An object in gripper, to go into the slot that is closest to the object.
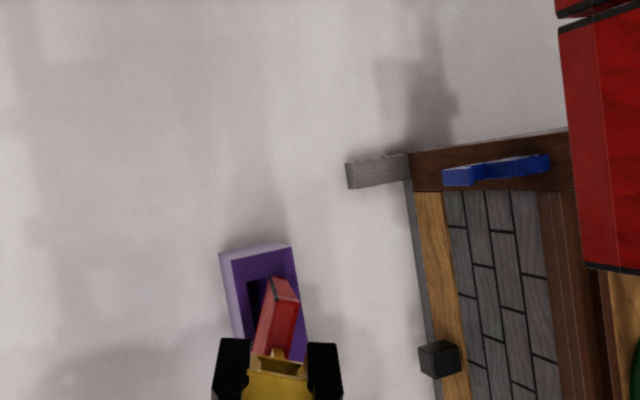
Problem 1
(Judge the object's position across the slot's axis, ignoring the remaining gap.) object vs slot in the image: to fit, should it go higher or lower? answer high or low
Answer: low
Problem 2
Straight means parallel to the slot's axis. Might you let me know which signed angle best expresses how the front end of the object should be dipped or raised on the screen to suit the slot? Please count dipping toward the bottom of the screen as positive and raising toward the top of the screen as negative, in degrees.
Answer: -2.4°
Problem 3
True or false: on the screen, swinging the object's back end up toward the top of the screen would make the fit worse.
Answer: True
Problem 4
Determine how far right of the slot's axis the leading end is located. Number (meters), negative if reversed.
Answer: 0.0002
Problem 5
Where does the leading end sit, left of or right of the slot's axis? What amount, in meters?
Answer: Right, 0.0002 m
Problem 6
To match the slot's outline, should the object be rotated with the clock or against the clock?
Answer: against
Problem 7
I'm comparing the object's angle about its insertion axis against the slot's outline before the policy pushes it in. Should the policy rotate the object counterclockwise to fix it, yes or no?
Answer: Yes.
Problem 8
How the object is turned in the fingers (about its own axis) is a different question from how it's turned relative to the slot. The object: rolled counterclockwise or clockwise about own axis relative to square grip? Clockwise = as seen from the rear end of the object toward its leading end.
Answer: Clockwise
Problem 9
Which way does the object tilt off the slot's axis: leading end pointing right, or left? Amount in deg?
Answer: Right, 13.3°
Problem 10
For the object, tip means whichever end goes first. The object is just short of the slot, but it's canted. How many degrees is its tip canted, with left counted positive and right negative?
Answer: -13.3°
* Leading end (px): (267, 323)
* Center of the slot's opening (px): (264, 327)
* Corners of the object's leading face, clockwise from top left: (268, 274), (286, 278), (265, 373), (247, 370)
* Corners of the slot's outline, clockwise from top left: (245, 282), (266, 277), (282, 371), (263, 377)
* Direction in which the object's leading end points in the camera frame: [-0.13, 0.03, 0.99]
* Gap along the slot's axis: 0.0034 m
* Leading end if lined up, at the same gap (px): (266, 329)
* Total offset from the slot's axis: 0.0023 m
